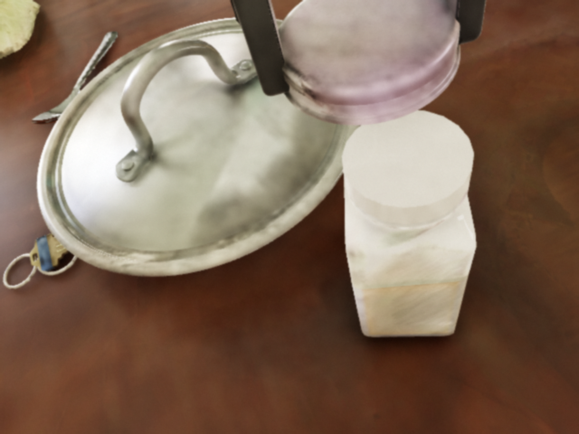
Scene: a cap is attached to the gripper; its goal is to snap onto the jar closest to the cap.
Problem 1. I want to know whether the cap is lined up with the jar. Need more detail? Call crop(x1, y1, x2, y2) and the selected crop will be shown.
crop(160, 0, 480, 320)
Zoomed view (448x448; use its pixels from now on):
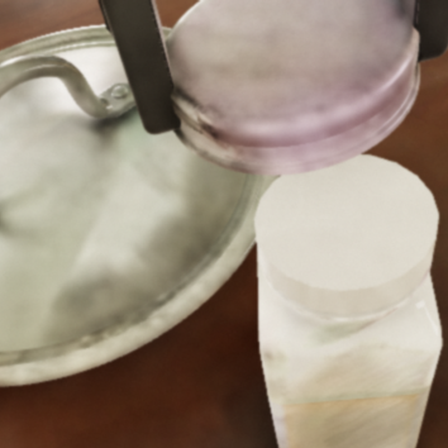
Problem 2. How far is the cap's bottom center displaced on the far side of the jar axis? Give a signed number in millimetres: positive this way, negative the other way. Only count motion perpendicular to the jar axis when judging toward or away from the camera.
+3.1
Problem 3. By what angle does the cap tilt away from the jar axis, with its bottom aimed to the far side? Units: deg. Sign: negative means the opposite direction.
+1
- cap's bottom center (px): (288, 87)
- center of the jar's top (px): (343, 216)
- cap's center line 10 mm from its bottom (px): (283, 39)
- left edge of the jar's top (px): (253, 221)
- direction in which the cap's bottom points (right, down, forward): [0.21, 0.53, 0.82]
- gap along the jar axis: 32.8 mm
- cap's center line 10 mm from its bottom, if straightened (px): (284, 38)
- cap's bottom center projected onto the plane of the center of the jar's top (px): (297, 208)
